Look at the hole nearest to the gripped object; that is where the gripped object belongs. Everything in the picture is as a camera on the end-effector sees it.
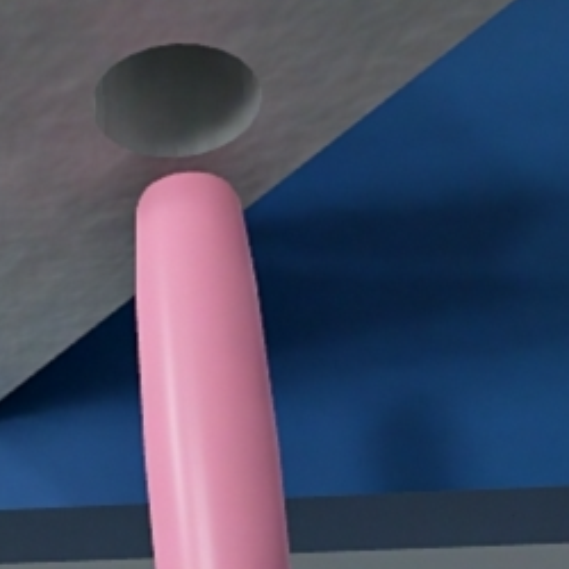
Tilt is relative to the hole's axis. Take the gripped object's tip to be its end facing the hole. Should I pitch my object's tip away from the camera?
Yes.
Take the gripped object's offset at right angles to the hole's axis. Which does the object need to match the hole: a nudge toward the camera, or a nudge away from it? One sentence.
It needs a nudge toward the camera.
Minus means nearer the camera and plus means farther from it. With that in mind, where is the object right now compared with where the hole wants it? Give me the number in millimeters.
+11.3 mm
